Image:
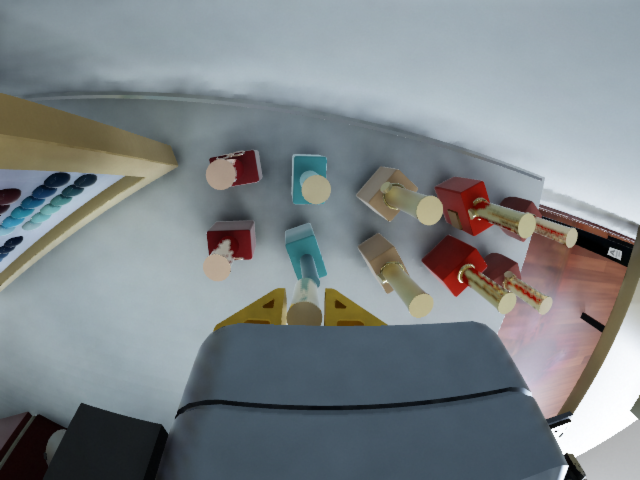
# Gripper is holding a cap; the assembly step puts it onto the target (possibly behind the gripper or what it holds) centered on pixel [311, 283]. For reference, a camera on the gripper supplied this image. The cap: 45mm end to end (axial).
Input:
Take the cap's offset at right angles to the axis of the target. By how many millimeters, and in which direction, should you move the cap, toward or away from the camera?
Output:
1.2 mm toward the camera

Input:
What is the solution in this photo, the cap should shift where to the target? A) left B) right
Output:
B

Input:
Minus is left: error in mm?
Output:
-3.6 mm

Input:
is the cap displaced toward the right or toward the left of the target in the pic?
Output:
toward the left

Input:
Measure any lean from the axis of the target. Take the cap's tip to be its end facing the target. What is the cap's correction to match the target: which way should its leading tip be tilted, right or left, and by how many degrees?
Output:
Left, 3 degrees

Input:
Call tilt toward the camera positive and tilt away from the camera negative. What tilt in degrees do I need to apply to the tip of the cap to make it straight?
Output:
+9°

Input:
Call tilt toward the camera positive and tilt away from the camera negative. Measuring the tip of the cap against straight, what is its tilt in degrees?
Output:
-9°
